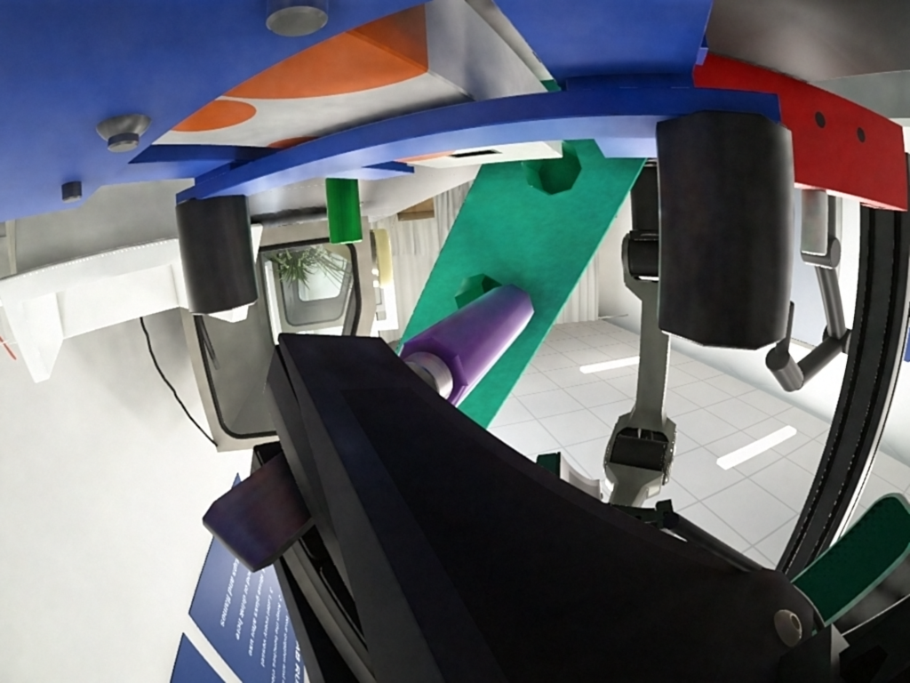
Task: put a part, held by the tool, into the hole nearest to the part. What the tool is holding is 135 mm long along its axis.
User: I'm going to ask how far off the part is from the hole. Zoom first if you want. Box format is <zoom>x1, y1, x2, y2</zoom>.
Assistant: <zoom>430, 200, 610, 380</zoom>
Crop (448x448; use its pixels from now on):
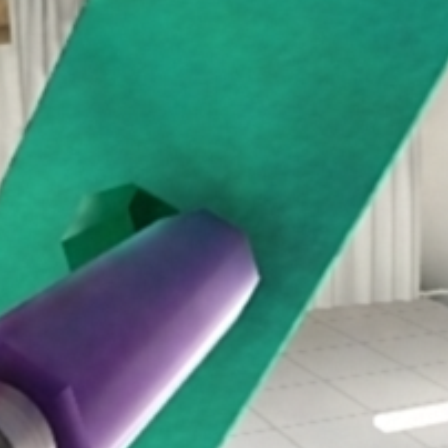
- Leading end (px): (200, 266)
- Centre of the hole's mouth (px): (126, 251)
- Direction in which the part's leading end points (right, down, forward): [0.38, -0.29, 0.88]

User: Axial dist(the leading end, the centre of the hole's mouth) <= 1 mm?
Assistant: No
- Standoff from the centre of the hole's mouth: 2.8 mm
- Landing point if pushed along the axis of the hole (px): (205, 263)

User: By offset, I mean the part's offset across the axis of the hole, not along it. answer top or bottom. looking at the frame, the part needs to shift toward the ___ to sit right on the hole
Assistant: top

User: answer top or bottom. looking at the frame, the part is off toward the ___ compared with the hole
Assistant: bottom

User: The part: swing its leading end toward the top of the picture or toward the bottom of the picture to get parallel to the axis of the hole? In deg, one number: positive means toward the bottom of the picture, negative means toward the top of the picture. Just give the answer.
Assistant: 0

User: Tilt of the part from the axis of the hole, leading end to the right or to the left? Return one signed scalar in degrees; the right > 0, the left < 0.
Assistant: 0
